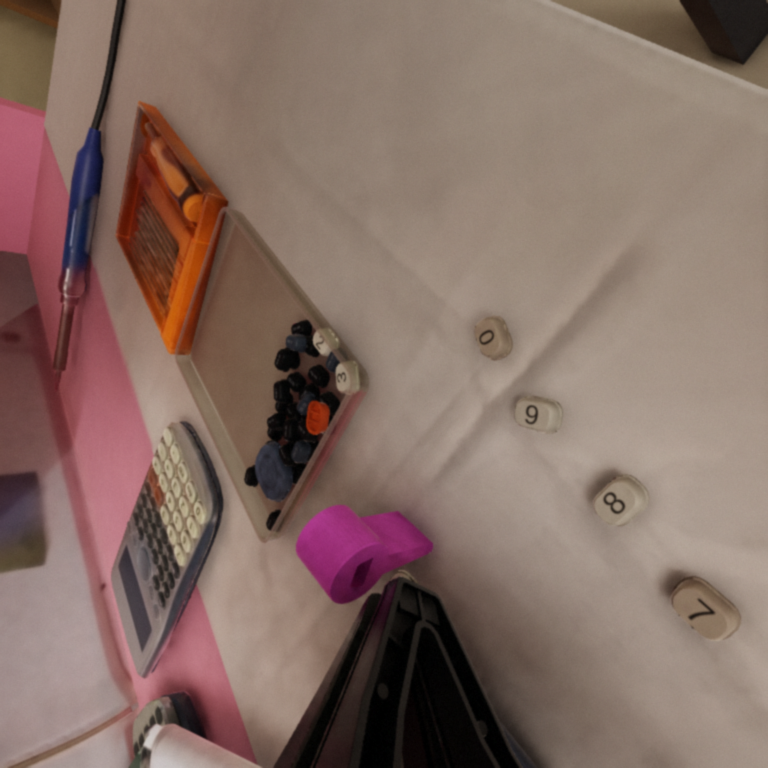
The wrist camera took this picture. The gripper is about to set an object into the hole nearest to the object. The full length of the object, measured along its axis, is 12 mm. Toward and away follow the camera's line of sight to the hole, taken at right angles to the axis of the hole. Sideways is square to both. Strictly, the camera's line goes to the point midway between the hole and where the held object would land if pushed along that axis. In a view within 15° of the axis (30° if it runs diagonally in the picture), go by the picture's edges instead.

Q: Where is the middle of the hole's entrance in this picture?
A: (360, 574)
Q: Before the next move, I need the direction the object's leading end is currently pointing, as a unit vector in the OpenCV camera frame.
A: [-0.68, -0.64, 0.36]
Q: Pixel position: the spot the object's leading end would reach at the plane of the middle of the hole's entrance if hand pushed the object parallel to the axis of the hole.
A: (378, 565)
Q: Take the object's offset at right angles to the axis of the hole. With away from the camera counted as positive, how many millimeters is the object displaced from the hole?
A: 3.4 mm
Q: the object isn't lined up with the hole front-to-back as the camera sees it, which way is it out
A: back, away from the camera
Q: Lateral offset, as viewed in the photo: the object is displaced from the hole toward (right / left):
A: Right
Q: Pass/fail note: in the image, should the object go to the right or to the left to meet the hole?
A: To the left
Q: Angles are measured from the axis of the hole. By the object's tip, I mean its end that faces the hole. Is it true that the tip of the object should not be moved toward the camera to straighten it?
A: Yes
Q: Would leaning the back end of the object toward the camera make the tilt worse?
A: No
